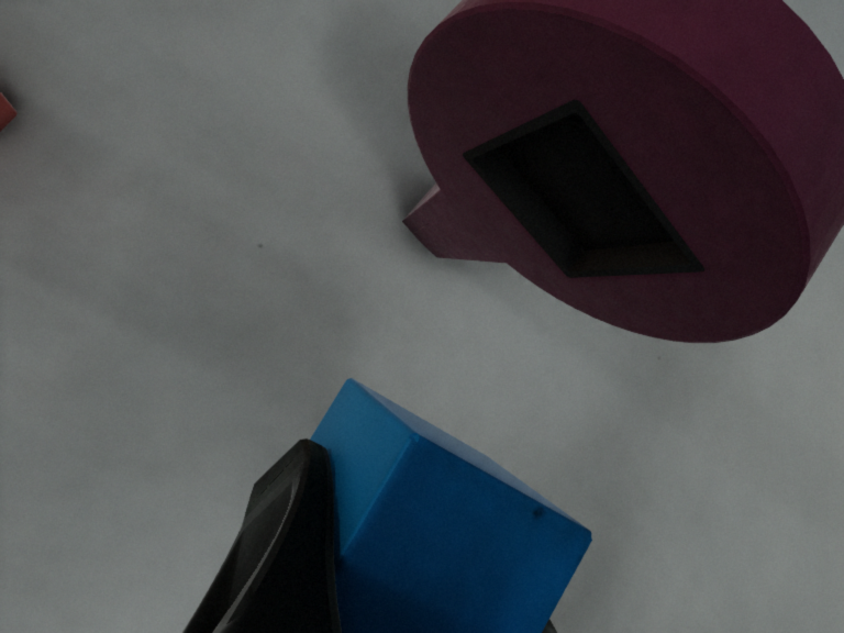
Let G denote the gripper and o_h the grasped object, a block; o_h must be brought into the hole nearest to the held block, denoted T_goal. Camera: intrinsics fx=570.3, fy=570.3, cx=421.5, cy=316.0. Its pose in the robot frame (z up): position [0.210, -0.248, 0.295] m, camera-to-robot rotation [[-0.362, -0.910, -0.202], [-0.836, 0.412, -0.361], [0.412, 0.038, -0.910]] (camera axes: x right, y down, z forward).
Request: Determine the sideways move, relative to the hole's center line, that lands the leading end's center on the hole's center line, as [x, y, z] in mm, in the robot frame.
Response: [5.9, 2.6, -20.0]
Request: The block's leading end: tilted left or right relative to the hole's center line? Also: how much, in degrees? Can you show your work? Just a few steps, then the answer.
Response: Leading end at [460, 447]
30 mm back along its center line: [394, 560]
If it were straight, that would be at [380, 555]
The difference has a component of 16.0 px right
At about 4.48 px/mm, that's 16.0 / 4.48 = 3.6 mm
Its tail end leans asin(3.6 / 30) = 7° that way, so its leading end points left
=> Left, 7°
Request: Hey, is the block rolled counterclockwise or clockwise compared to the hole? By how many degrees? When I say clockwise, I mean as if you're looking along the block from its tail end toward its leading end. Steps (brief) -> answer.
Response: Across its leading end, its midline runs from [375, 398] to [534, 489]
Matched to the hole, that would run from [374, 398] to [535, 490]
So it's rolled about 1° clockwise
=> Clockwise, 1°
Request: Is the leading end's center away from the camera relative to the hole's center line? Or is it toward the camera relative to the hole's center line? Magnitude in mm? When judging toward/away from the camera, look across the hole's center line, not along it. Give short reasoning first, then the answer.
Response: Leading end at [460, 447], hole at [571, 207]
Gap along the axis ≈ 78.4 mm
Pushed straight in, it lands at [633, 214]
Its miss has a component of 29.5 px toward the camera
Scale that way ≈ 2.02 px/mm
Offset = 29.5 / 2.02 = 14.6 mm
=> Toward, 14.6 mm
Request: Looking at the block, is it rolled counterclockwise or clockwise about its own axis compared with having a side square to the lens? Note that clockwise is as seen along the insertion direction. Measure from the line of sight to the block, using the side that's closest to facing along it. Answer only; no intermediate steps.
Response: Clockwise
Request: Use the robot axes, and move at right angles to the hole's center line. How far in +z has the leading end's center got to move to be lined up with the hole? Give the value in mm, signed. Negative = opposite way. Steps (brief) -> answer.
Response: Move right ≈ -15.1 mm, along [-0.81, -0.36, 0.47]
Move away from the camera ≈ 14.6 mm, along [-0.43, -0.19, -0.88]
z: -15.1 × 0.47 + 14.6 × -0.88 = -19.9 mm
=> -19.9
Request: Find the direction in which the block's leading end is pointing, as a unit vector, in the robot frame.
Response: [0.57, -0.82, 0.09]
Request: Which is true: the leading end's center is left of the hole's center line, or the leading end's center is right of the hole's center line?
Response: Right
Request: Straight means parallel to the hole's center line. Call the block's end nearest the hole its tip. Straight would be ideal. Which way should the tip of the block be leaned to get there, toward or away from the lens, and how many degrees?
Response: Away from the lens, 10°
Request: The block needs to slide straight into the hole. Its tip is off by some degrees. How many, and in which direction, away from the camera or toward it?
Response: 10 degrees, toward the camera.
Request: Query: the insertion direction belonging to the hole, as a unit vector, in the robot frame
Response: [0.41, -0.91, 0.00]
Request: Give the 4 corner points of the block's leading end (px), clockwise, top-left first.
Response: [347, 375], [488, 456], [598, 535], [414, 432]
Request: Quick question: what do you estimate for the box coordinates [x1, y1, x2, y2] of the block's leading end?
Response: [347, 375, 598, 535]
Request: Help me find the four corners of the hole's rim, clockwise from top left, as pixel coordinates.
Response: [471, 159], [576, 111], [691, 264], [568, 271]
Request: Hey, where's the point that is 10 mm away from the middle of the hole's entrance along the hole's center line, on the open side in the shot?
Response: [553, 230]
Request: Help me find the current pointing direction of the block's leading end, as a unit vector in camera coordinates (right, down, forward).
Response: [0.52, -0.85, 0.10]
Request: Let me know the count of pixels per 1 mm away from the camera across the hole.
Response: 1.8
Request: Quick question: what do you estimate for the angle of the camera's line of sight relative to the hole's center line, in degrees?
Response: 58°
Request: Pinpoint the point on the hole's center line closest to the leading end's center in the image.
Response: [408, 414]
